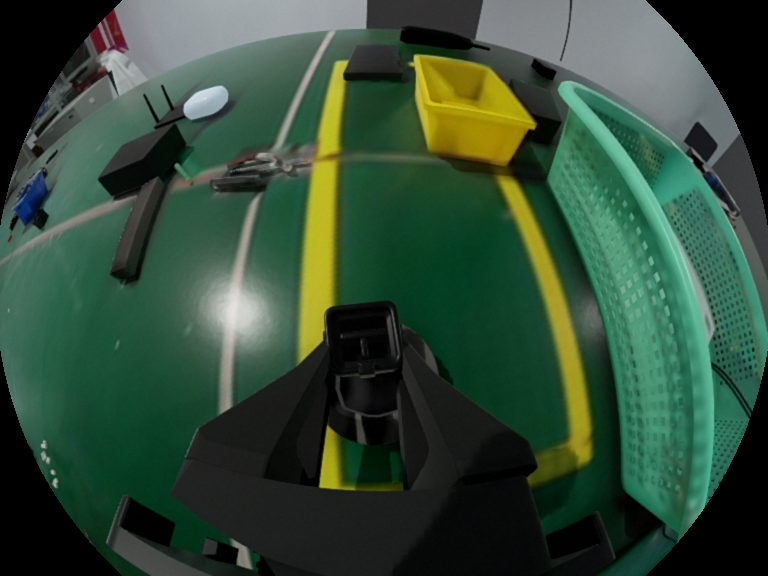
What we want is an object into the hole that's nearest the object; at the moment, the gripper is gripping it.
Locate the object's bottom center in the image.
(365, 347)

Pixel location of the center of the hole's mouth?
(374, 380)

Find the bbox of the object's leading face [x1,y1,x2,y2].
[334, 318, 397, 377]

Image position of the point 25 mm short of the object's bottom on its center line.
(362, 335)

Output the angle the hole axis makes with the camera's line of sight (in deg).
4.0 degrees

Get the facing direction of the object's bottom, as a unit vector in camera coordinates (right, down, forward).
[-0.03, 0.40, 0.92]

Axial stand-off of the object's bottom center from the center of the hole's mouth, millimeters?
Hard to tell when looking along the axis: roughly 0 to 7 mm. A side view would help.

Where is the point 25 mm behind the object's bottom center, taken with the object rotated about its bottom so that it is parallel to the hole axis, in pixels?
(363, 335)

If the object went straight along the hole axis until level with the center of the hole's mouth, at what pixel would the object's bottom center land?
(365, 347)

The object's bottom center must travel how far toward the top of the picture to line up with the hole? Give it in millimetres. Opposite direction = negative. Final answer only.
-16

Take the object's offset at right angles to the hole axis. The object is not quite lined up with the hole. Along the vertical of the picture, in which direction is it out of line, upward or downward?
Upward

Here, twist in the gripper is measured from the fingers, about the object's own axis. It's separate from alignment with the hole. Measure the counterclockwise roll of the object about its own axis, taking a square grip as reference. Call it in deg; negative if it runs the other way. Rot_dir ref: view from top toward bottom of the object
9.0

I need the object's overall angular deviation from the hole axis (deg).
0.9 degrees
